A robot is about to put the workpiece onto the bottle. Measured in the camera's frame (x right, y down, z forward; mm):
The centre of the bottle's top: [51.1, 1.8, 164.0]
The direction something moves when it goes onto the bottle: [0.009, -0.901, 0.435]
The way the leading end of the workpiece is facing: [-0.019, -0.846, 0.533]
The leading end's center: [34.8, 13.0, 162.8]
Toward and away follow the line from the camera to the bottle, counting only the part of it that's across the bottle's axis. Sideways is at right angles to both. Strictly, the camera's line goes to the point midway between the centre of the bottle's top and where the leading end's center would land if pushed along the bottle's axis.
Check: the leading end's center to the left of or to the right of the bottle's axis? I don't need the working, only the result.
left
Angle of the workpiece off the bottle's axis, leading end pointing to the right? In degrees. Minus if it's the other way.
-3
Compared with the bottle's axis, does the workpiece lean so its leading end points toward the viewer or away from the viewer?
away
